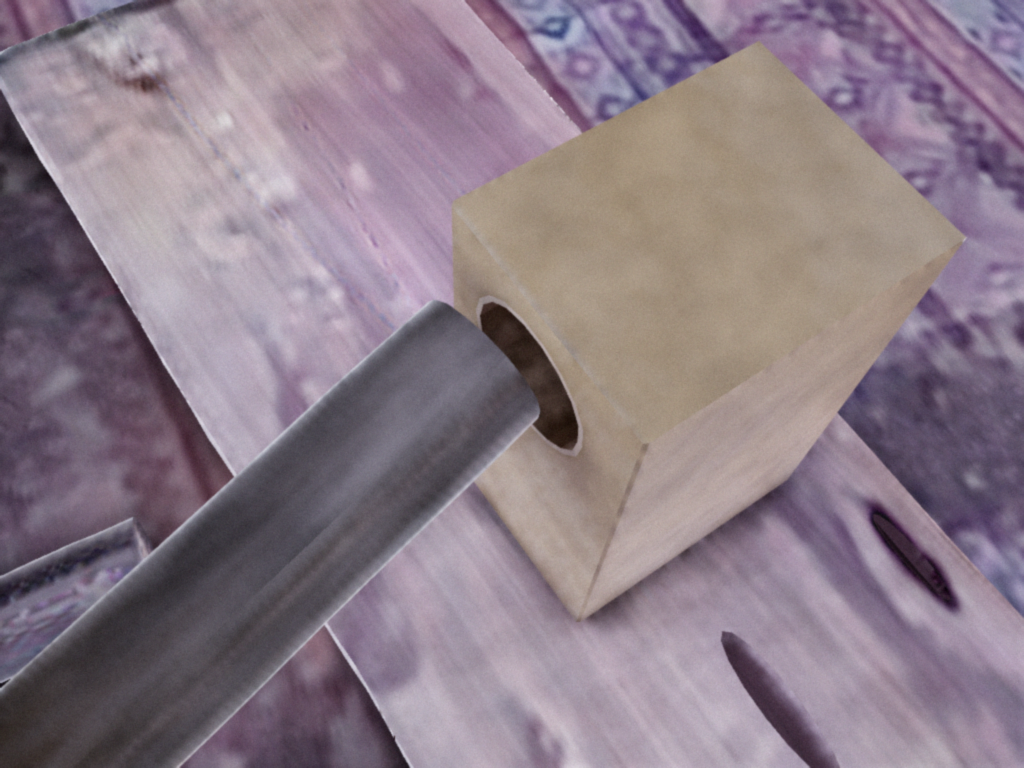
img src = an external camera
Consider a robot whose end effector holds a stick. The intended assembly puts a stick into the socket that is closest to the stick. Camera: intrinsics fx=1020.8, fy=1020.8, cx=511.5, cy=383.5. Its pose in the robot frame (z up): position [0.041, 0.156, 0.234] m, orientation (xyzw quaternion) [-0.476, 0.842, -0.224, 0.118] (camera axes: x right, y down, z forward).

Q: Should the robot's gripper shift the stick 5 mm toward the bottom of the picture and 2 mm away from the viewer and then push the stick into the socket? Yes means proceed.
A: No. Swing the stick's tail end 13 degrees toward the top of the picture and 3 degrees toward the viewer, pivoting on its leading end. Then make that move, and guide it straight in.
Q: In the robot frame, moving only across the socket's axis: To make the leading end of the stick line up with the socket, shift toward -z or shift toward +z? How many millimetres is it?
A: -z, 4 mm
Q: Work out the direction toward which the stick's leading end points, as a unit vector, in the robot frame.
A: [0.23, -0.96, 0.14]
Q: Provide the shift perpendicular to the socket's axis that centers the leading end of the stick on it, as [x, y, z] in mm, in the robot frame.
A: [-4.0, -0.2, -4.2]
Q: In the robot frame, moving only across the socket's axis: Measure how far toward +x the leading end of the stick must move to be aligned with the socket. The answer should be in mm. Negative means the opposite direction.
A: -4
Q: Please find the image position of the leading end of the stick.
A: (483, 360)
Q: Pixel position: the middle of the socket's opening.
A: (527, 376)
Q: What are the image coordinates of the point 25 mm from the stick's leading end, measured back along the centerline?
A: (355, 480)
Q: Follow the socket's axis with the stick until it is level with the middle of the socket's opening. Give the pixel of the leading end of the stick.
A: (512, 342)
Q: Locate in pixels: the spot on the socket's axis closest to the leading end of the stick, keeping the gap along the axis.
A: (498, 394)
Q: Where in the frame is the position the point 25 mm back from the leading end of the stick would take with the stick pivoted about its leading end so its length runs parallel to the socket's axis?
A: (332, 448)
